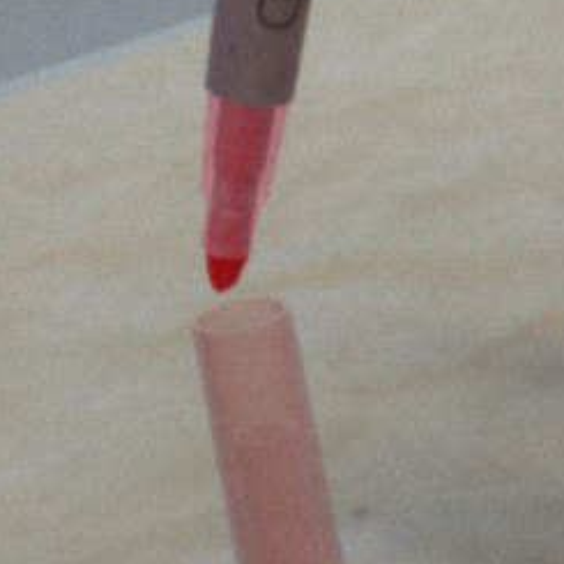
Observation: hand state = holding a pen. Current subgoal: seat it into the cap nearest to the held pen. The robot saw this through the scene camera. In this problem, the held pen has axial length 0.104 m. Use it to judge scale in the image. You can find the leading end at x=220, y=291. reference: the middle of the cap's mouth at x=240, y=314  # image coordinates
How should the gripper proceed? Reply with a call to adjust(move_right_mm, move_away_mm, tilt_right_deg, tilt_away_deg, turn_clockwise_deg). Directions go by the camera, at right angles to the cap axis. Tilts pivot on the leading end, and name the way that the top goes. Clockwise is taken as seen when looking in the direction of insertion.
adjust(1.9, 0.8, -18, 4, 0)

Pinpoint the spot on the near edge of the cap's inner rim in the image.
x=243, y=328

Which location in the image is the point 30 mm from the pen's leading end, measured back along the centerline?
x=254, y=62

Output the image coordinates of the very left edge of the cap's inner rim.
x=197, y=323

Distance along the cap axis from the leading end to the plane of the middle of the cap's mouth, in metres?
0.0037 m

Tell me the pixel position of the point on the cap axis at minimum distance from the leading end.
x=234, y=287

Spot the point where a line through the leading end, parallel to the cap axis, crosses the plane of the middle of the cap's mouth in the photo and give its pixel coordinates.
x=225, y=319

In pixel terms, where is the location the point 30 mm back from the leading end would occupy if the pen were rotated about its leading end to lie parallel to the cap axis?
x=173, y=61
